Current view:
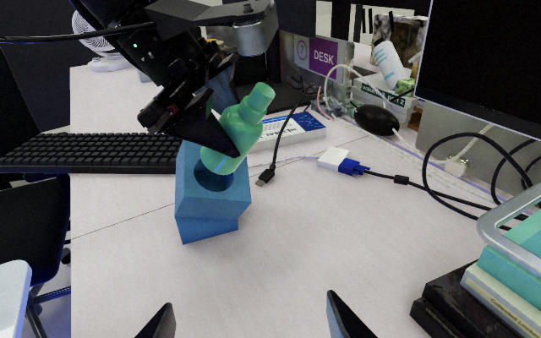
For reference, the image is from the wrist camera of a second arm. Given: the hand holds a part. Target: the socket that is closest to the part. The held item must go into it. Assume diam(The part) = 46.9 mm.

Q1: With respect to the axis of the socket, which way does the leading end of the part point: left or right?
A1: left

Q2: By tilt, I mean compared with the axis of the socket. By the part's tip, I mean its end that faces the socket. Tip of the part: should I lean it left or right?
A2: Right.

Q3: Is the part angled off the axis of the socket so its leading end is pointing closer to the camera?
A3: yes

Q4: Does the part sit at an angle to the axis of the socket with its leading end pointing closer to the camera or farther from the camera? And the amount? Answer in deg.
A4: 8 deg closer

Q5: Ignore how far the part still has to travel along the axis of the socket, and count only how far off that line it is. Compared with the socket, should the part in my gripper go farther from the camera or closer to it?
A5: It should go farther from the camera.

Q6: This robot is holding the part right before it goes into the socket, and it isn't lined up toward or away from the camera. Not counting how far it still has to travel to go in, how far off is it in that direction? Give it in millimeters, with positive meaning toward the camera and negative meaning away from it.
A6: +6.5 mm

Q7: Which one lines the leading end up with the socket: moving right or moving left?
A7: right
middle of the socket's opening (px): [214, 173]
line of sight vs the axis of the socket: 35 deg
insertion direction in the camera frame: [-0.42, 0.52, 0.74]
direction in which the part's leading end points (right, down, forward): [-0.51, 0.58, 0.63]
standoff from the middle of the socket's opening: 38.3 mm
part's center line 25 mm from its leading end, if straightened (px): [224, 147]
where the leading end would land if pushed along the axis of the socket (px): [209, 175]
